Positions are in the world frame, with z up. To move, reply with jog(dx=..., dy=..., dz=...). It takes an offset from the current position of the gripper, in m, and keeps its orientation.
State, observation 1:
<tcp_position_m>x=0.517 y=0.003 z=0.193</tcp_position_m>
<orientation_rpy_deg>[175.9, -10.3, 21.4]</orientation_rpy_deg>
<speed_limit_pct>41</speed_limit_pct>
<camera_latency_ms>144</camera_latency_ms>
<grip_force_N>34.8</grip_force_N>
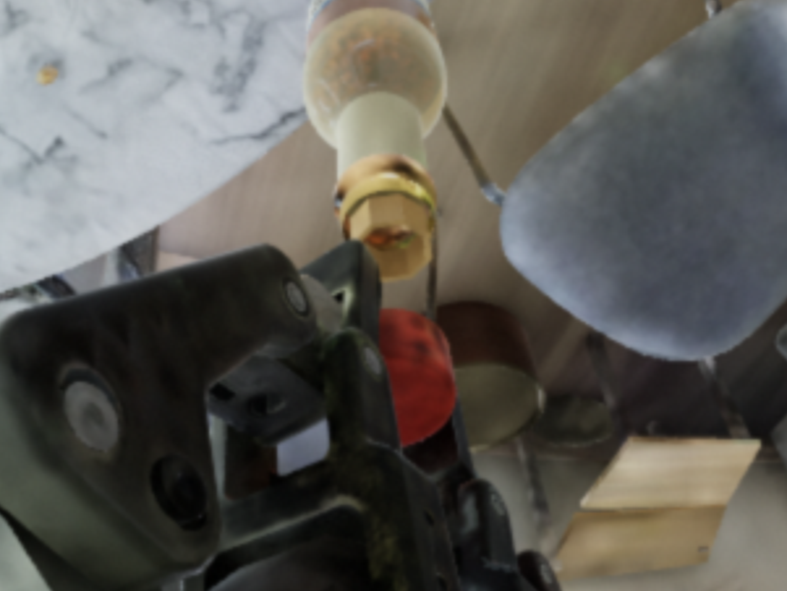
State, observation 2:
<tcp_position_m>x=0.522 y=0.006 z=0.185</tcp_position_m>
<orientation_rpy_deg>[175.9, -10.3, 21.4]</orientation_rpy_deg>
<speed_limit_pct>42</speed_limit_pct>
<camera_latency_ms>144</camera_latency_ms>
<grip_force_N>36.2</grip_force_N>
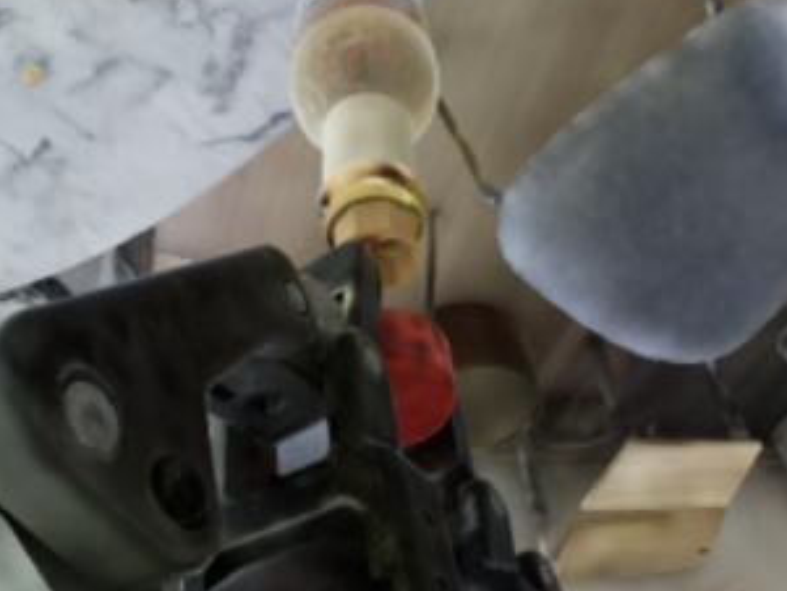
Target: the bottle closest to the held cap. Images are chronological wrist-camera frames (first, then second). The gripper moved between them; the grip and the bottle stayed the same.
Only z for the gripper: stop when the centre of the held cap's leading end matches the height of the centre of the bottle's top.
jog(dx=0.000, dy=0.000, dz=-0.027)
